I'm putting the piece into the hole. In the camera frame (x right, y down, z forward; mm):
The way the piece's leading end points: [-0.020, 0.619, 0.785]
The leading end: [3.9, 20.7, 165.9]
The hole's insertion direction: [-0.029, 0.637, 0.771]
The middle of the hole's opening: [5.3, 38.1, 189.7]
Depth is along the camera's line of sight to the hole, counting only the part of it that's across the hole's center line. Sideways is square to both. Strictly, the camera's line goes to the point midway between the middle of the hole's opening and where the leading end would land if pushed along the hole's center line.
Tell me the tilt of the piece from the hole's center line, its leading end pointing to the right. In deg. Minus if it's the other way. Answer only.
0
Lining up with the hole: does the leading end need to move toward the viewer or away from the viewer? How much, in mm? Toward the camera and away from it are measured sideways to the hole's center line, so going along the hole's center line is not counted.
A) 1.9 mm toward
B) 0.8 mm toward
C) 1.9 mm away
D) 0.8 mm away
C
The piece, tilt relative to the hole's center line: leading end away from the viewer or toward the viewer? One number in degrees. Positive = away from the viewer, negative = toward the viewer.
1
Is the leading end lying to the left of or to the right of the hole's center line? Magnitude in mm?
left, 2.1 mm
